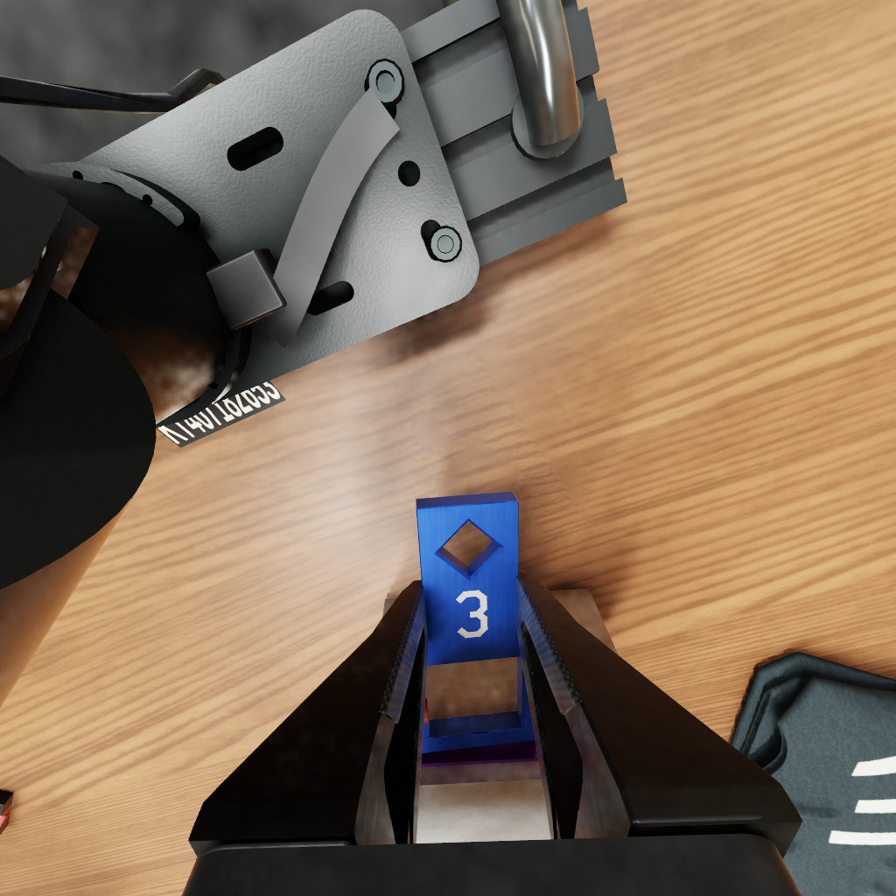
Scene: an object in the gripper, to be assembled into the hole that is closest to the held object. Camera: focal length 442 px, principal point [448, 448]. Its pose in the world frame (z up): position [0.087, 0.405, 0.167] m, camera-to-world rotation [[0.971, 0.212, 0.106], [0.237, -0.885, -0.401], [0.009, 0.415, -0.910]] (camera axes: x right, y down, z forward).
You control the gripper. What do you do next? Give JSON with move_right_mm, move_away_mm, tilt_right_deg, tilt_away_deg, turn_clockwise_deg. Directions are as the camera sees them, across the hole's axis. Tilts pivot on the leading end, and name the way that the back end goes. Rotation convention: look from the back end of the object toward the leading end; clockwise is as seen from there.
{"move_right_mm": -0.3, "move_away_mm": -0.5, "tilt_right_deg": 1, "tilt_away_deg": -8, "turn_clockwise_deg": 4}
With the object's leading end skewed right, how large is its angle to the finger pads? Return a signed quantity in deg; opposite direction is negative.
0
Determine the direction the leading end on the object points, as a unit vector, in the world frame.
[0.28, -0.95, 0.14]
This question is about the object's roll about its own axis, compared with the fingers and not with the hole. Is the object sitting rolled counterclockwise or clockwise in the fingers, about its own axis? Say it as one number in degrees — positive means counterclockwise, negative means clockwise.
5
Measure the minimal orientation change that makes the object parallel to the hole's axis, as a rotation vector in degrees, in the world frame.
[8, 2, 0]
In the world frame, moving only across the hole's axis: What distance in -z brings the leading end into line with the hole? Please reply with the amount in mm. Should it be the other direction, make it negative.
-1
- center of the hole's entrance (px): [474, 748]
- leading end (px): [475, 737]
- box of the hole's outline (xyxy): [410, 733, 541, 764]
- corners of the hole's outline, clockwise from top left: [411, 739], [536, 733], [541, 757], [410, 764]
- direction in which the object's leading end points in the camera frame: [0.05, 0.96, 0.29]
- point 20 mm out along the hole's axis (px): [473, 709]
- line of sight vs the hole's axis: 31 degrees
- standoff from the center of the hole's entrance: 5 mm
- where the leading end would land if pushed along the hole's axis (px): [475, 747]
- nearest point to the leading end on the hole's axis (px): [474, 739]
